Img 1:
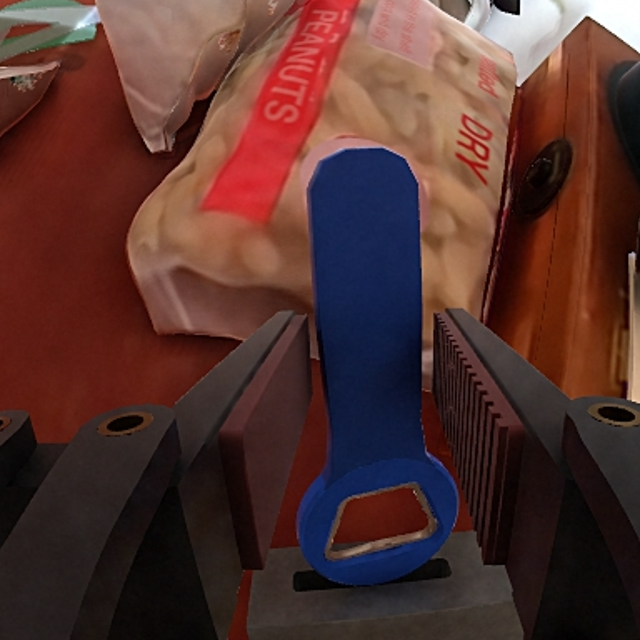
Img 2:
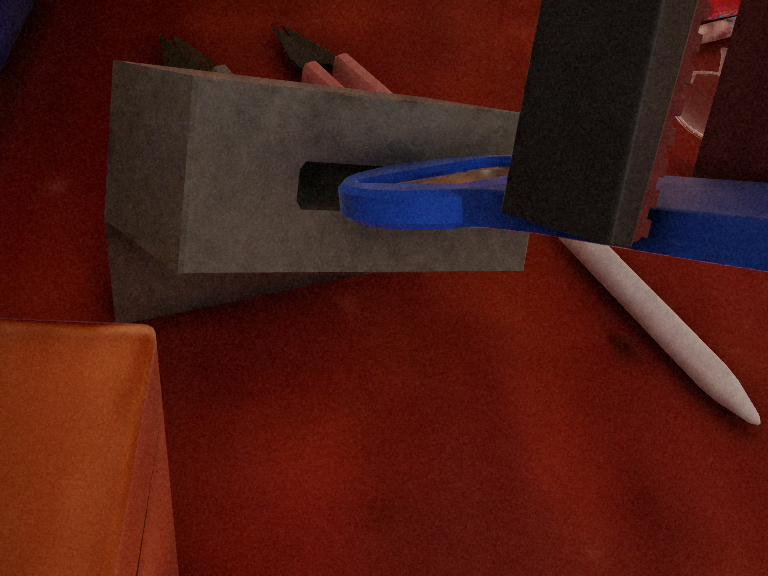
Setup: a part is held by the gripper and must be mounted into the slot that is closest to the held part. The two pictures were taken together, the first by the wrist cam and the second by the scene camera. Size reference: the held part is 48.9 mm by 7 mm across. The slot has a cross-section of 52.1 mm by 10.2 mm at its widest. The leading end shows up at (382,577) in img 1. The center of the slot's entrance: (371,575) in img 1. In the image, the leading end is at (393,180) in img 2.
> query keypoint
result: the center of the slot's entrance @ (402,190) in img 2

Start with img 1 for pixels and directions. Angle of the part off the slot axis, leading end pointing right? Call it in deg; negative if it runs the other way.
+1
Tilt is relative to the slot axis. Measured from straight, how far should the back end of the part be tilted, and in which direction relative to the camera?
6°, away from the camera
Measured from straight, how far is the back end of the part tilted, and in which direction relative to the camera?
6°, toward the camera
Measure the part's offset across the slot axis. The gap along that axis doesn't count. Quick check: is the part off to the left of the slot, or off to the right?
It's off to the right.
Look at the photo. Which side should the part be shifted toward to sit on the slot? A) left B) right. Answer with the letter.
A
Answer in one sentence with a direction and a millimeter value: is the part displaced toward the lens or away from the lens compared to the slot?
It is displaced 2.0 mm toward the lens.
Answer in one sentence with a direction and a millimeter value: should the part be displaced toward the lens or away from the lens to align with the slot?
It should be displaced 2.0 mm away from the lens.
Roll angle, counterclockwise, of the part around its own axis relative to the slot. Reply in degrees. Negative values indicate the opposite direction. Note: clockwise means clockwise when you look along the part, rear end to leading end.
+11
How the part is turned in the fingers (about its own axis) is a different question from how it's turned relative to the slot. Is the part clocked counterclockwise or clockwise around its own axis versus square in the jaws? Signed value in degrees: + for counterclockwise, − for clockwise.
+17
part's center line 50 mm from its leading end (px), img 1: (376,447)
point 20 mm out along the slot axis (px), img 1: (369,526)
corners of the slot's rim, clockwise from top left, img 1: (292,571), (446,557), (453,576), (292,592)
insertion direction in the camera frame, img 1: [0.03, 0.91, 0.41]
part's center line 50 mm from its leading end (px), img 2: (552,198)
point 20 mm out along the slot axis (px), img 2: (454,207)
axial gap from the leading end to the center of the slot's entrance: 0.8 mm
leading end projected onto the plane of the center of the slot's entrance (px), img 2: (391,179)
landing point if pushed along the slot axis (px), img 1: (382,578)
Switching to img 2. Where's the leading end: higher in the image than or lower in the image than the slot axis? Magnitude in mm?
higher, 1.6 mm
